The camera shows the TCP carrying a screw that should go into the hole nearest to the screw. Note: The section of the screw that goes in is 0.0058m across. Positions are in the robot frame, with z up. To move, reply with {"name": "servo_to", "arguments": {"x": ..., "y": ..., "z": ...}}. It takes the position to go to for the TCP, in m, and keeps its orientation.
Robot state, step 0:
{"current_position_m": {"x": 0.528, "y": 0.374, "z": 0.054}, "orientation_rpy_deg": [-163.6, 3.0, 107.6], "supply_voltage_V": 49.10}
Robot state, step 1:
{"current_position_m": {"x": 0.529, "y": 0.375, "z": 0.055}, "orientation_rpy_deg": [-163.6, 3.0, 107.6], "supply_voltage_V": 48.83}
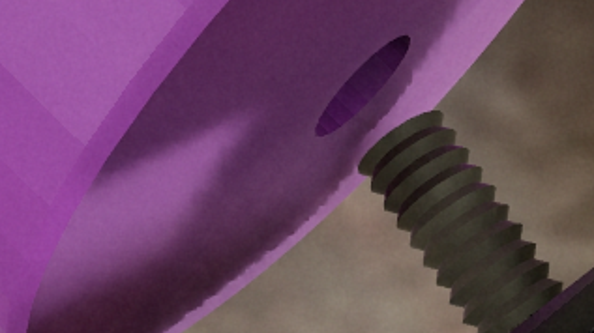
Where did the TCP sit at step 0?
{"x": 0.528, "y": 0.374, "z": 0.054}
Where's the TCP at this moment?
{"x": 0.529, "y": 0.375, "z": 0.055}
